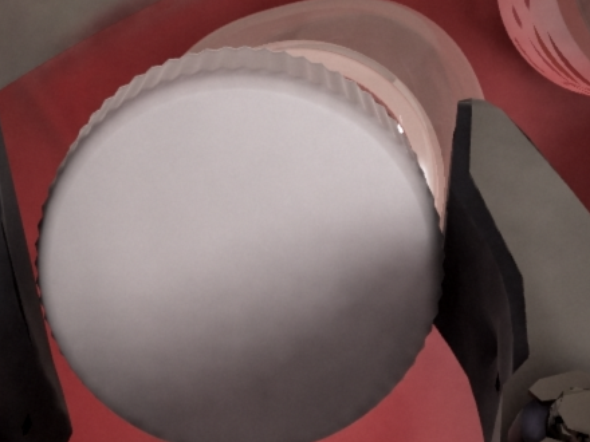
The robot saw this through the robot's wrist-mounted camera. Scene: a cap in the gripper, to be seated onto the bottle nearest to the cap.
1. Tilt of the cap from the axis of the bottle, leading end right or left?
Left
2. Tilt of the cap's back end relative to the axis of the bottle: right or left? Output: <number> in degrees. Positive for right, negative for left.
5
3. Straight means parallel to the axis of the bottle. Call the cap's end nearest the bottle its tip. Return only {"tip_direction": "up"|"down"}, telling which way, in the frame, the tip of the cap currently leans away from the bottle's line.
{"tip_direction": "up"}
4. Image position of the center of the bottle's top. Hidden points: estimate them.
(296, 188)
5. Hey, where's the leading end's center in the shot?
(241, 235)
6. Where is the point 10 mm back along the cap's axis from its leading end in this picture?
(239, 264)
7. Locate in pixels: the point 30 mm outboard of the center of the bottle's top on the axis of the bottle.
(279, 218)
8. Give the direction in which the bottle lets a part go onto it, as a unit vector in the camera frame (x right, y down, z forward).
[0.12, -0.12, 0.98]
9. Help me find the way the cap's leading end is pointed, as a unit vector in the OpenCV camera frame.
[0.03, -0.26, 0.97]
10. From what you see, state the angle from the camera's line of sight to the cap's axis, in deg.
17
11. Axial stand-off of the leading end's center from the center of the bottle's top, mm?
Unclear from nearly end-on: about 33 to 51 mm. A side view would settle it.
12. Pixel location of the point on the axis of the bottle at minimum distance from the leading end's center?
(268, 237)
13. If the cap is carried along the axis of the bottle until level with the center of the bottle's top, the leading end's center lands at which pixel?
(276, 186)
